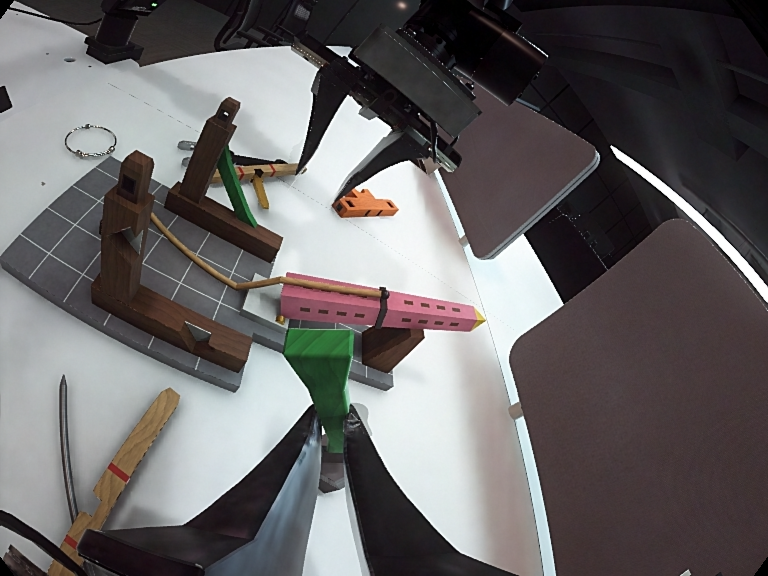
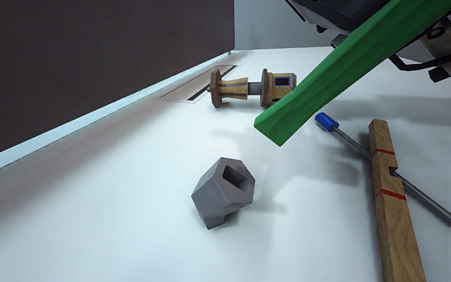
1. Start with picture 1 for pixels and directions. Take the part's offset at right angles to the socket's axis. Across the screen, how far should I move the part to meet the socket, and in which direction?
7.6 mm to the left
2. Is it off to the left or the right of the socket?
right
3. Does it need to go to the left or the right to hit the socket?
left
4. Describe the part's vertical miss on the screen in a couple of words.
Too far down
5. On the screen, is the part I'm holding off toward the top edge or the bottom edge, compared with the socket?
bottom
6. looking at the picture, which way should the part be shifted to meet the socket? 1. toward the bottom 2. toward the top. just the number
2
